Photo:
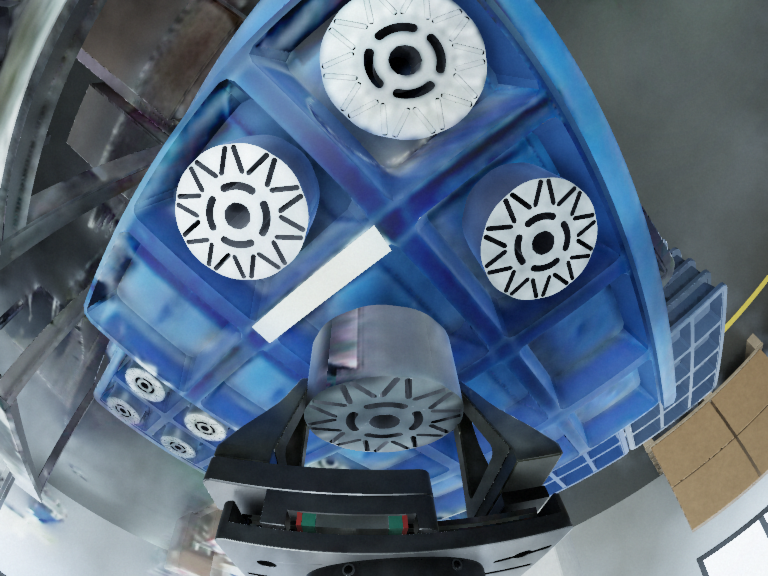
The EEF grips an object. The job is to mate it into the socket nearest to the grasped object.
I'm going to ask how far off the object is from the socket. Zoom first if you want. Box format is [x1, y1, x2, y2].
[130, 80, 540, 490]
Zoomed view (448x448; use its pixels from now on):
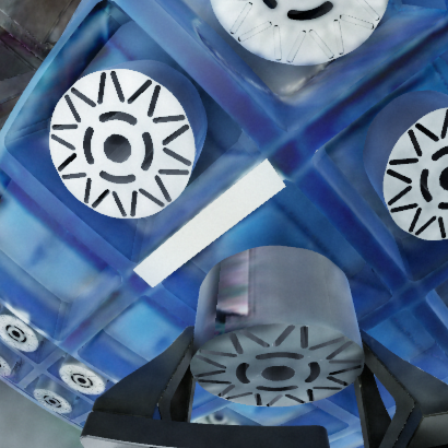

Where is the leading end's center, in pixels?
x=274, y=301

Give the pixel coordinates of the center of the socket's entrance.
x=281, y=291

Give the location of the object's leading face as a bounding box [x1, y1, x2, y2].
[199, 245, 348, 342]

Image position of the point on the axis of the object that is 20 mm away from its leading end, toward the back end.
x=276, y=334

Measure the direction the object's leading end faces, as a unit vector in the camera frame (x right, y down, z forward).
[-0.04, -0.63, 0.77]

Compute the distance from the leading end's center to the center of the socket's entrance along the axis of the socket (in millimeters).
29.5

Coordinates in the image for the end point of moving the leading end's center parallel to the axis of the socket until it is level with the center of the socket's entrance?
x=273, y=265

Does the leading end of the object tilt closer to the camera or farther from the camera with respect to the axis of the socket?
Closer

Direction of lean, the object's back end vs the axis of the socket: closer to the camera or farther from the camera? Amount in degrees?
8 deg farther

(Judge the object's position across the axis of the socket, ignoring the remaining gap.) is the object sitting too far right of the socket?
no

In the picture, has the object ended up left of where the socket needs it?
Yes

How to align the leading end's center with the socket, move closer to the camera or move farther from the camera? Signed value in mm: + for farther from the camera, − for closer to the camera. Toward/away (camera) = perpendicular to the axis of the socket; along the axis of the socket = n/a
19.7

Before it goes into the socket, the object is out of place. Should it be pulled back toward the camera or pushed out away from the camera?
Pushed out
